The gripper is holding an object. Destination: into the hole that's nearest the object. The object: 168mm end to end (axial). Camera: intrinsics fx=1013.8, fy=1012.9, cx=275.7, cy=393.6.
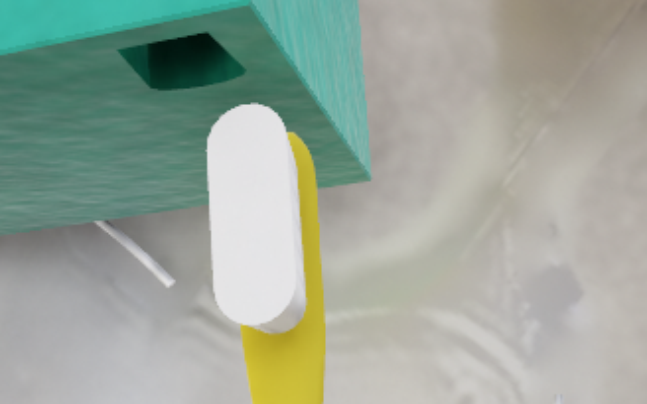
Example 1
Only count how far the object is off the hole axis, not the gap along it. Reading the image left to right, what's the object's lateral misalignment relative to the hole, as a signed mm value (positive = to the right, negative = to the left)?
+10 mm
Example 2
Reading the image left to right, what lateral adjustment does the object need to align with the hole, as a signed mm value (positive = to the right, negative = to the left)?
-10 mm
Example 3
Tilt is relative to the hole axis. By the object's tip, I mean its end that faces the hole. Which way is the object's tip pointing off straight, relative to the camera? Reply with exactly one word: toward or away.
away
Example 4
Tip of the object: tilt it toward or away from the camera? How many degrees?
Toward, 7°
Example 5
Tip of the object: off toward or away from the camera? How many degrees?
Away, 7°
